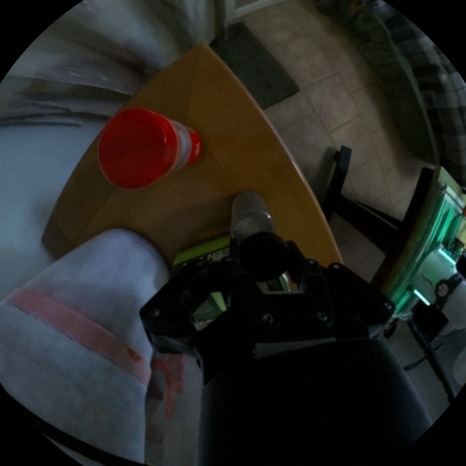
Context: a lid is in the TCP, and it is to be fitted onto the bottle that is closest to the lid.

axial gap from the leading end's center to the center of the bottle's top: 24.5 mm
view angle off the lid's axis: 37 degrees
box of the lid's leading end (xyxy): [236, 231, 287, 273]
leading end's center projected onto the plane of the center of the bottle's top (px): (259, 240)
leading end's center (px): (262, 254)

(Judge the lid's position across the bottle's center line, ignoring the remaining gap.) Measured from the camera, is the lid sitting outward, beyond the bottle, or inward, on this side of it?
Outward

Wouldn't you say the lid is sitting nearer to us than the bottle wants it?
No
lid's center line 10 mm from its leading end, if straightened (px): (263, 260)
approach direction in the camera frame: [0.01, -0.44, 0.90]
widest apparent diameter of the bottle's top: 39 px
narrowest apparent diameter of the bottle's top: 35 px

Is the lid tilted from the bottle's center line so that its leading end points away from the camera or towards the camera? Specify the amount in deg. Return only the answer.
towards, 3 degrees
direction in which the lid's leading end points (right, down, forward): [0.01, -0.49, 0.87]
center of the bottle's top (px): (253, 231)
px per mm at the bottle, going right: 1.0
